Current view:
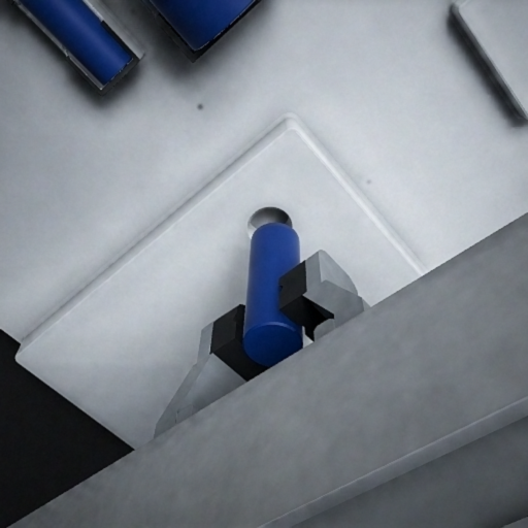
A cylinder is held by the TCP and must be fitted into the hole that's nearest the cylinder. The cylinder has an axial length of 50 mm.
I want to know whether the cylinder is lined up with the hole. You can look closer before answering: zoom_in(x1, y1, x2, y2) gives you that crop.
zoom_in(140, 70, 450, 380)
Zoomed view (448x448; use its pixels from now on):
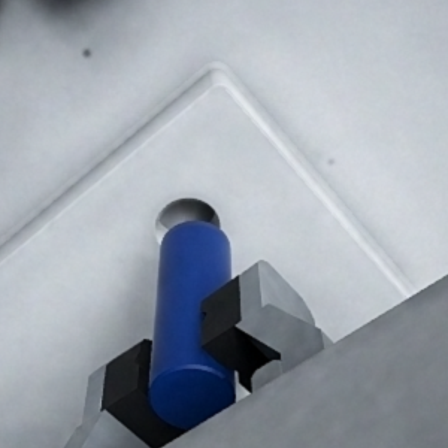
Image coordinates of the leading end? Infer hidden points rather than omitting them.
[195, 249]
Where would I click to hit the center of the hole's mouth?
[187, 228]
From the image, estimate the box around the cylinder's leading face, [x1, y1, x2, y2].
[160, 219, 231, 278]
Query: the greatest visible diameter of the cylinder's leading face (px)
71 px
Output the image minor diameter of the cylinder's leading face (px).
59 px
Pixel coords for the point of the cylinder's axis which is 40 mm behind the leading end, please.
[192, 364]
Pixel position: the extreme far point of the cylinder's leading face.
[198, 278]
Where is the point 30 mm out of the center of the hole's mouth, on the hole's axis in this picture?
[193, 285]
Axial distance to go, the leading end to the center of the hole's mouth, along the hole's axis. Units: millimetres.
27.4 mm
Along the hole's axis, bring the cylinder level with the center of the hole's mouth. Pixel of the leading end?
[189, 200]
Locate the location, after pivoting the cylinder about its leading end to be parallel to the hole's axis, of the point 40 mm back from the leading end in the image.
[206, 344]
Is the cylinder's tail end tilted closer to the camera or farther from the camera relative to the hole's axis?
Farther
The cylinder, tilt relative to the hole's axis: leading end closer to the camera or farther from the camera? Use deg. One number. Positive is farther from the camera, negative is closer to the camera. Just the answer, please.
-6
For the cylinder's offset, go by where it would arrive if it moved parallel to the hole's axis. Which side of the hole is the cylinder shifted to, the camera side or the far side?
The camera side, 7.8 mm.
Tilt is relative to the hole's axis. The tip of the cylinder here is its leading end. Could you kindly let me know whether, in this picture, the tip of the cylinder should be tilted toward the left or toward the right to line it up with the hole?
The tip should be tilted toward the left.
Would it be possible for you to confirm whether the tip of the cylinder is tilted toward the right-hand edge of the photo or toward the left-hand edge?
It is tilted toward the right-hand edge.
